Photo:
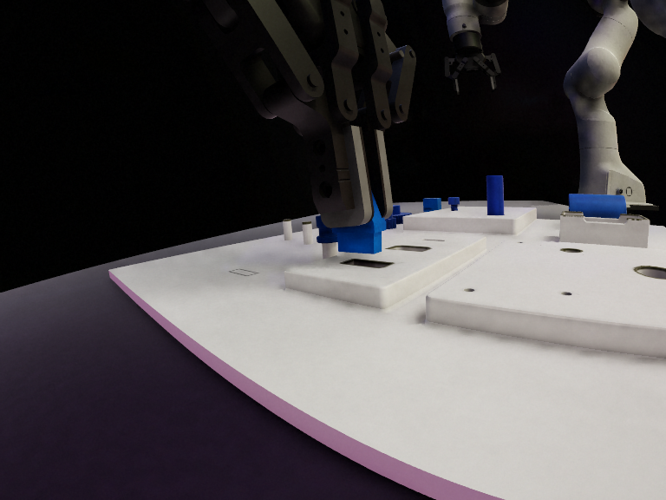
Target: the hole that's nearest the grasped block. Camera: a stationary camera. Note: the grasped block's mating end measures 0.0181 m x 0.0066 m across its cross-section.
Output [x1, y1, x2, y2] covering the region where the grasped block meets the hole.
[310, 170, 430, 290]
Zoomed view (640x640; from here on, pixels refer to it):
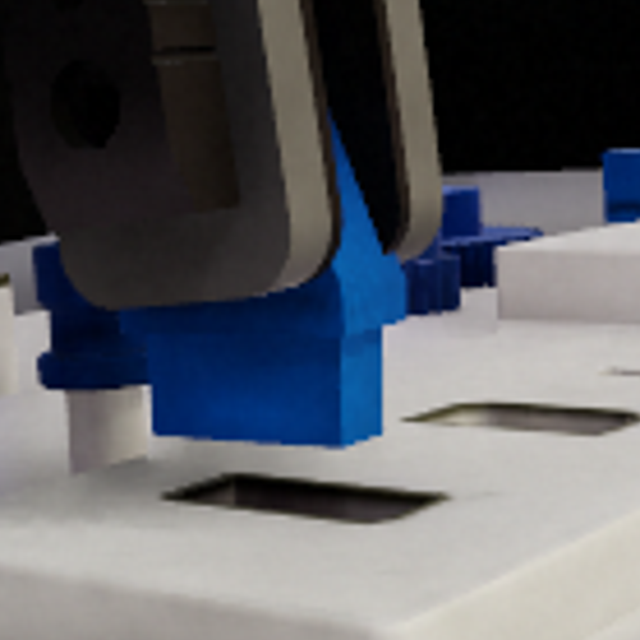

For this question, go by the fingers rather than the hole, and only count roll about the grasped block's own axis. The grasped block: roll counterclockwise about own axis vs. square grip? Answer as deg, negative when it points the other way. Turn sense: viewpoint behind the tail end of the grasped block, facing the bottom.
+4

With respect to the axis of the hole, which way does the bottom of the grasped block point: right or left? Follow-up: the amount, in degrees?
0°

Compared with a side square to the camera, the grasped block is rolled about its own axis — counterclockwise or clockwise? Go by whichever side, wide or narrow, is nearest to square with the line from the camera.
clockwise

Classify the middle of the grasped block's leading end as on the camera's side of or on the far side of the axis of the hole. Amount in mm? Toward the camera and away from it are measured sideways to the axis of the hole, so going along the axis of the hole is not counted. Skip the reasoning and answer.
far side, 1.3 mm
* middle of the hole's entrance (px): (300, 496)
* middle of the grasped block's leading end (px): (266, 435)
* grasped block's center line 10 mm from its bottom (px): (260, 309)
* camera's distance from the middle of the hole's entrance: 13.7 cm
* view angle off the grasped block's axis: 79°
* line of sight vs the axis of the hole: 77°

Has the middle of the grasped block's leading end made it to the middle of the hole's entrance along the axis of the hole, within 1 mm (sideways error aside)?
no
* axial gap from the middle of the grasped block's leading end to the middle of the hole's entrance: 4.8 mm
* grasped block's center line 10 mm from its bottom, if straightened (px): (259, 309)
